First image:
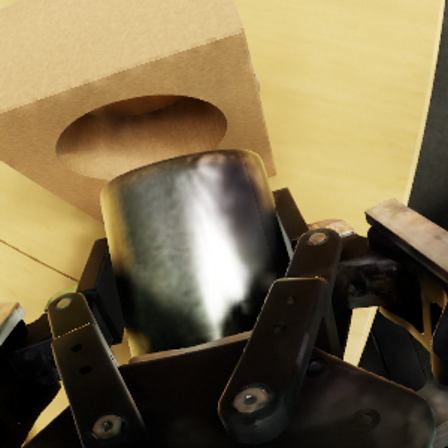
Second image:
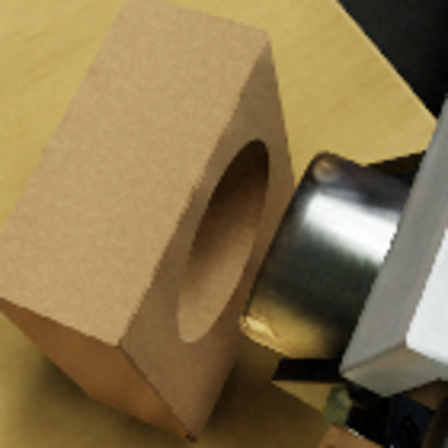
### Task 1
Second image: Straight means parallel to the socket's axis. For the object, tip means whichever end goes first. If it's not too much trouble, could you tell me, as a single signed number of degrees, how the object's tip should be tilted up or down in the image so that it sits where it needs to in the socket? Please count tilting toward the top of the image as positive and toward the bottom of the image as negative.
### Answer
-5°
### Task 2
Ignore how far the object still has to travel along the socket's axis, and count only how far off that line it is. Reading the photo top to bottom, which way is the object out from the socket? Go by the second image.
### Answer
Toward the top
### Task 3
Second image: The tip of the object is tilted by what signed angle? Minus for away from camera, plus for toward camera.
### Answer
+10°
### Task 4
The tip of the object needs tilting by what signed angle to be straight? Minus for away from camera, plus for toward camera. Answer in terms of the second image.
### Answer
-10°
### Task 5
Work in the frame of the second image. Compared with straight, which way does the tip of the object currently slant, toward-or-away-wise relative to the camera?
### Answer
Toward the camera
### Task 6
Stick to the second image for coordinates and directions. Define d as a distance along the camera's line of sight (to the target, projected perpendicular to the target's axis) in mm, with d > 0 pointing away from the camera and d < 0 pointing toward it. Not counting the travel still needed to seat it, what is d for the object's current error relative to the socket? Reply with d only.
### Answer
10.8
